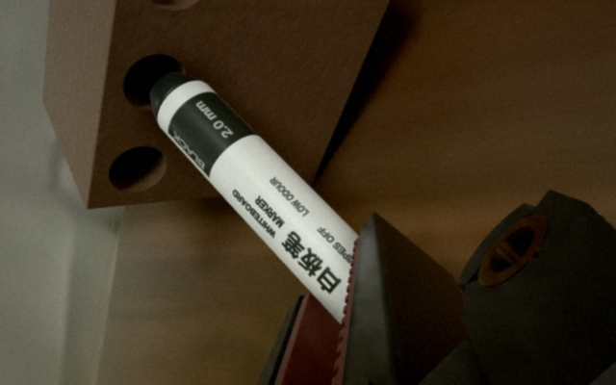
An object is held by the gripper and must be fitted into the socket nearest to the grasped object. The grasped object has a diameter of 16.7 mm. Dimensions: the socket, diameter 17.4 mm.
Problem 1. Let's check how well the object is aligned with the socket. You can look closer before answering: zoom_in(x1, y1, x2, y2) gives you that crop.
zoom_in(90, 0, 370, 280)
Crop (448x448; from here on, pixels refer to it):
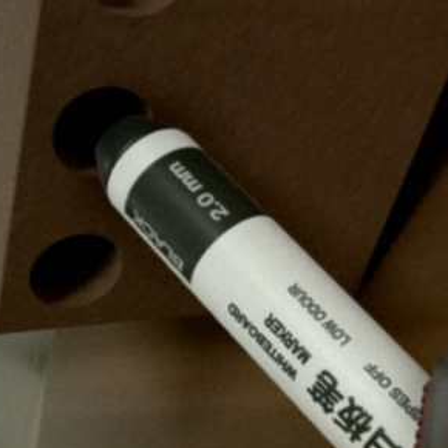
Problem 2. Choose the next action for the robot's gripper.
Swing the object's tail end 8° left and 16° toward the camera, pivoting on its leading end. Shift the object 1.8 mm left. Then slide it straight in.
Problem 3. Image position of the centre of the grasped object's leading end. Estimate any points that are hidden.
(122, 140)
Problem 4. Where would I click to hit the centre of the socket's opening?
(104, 133)
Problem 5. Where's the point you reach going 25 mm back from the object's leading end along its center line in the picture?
(215, 237)
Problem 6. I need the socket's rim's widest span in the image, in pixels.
105
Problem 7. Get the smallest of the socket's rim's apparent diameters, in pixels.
87
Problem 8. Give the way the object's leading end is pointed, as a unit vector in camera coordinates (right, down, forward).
[-0.67, -0.67, 0.32]
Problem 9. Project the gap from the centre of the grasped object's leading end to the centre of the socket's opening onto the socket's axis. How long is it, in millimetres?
3.9 mm
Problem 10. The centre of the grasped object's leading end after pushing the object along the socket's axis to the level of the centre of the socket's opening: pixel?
(114, 128)
